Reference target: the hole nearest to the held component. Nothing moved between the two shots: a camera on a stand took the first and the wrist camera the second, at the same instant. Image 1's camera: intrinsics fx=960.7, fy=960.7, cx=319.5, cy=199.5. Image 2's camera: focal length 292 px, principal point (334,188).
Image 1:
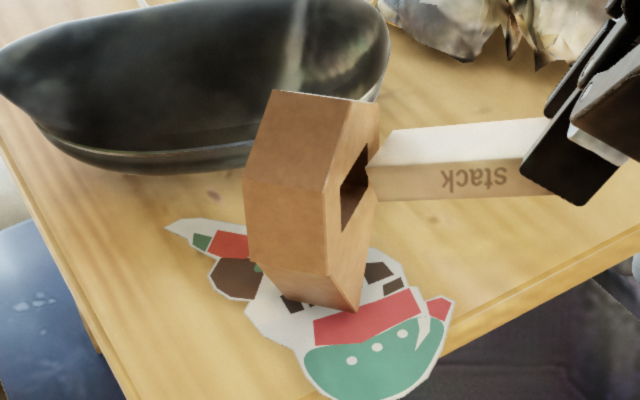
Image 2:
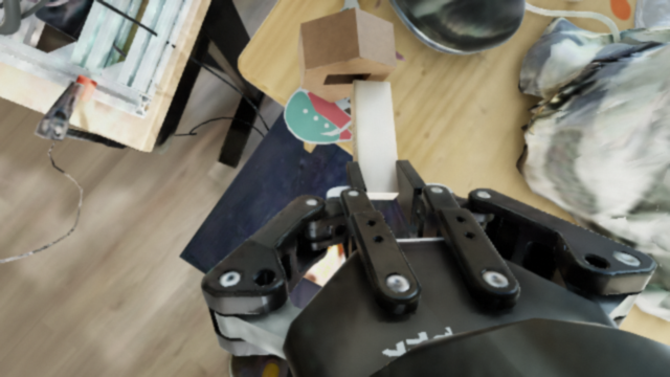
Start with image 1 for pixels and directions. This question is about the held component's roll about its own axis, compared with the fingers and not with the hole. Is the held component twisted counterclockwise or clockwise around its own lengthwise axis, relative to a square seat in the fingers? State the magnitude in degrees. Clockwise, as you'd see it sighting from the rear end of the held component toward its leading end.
6° clockwise

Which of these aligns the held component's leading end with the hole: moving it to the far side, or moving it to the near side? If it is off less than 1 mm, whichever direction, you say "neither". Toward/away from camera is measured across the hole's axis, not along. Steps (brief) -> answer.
Image 1: leading end at (385,165), hole at (354,186)
Image 2: leading end at (369,87), hole at (346,79)
Let g be the gap along the axis, d the offset away from image 1's camera, and s the offset downward in image 1
s ≈ -8.7 mm
In image 1 it looks 9.1 mm out along the axis: 0.96 g + 0.27 d = 9.1
In image 2 it looks 14.6 mm across the axis (right is positive): 0.64 d - 0.77 s = 14.6
Solving: g = 6.0 mm, d = 12.3 mm
So: Near side

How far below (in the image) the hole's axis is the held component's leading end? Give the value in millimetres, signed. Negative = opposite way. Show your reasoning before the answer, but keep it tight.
Leading end at (385,165), hole at (354,186)
Gap along the axis ≈ 6.0 mm
Pushed straight in, it lands at (368,163)
Its miss has a component of 25.9 px toward the top of the picture
Scale that way ≈ 2.96 px/mm
Offset = 25.9 / 2.96 = 8.8 mm
So: -8.8

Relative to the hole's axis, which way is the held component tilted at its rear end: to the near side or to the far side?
Near side

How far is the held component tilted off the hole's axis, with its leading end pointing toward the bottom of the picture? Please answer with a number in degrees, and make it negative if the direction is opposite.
11
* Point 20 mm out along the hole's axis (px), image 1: (412,196)
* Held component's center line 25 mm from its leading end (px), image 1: (450,161)
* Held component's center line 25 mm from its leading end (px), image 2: (371,120)
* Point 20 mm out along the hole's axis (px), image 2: (349,110)
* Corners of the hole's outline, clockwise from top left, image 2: (327,74), (371,73), (363,83), (322,84)
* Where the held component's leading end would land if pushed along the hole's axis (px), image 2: (368,78)
